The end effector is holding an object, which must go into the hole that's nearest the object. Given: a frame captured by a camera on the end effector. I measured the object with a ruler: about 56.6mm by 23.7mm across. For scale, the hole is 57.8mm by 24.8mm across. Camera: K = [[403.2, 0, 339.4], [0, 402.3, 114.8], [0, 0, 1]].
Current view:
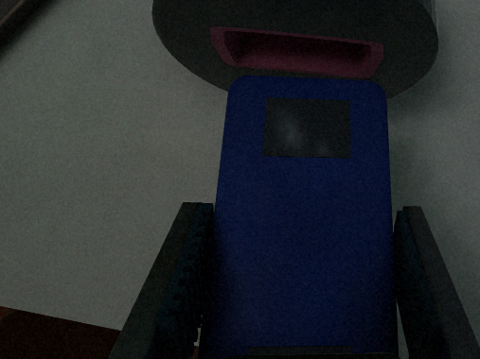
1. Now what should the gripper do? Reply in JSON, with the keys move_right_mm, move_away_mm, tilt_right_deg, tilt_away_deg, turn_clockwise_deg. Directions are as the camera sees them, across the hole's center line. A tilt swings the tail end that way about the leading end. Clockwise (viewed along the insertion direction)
{"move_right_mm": -5.5, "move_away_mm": 5.1, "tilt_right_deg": -4, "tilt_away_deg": -1, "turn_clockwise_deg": -1}

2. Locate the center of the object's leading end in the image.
(308, 87)

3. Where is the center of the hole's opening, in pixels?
(298, 54)

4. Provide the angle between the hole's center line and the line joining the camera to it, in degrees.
58

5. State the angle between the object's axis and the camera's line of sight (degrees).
64

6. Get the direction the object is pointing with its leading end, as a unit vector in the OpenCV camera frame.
[0.00, -0.93, 0.37]

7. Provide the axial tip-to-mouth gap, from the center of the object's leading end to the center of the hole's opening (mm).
16.7

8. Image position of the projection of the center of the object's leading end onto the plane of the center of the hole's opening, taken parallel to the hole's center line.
(312, 49)

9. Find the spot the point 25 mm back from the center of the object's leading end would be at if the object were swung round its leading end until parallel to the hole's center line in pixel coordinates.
(301, 150)

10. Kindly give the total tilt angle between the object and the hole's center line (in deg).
4
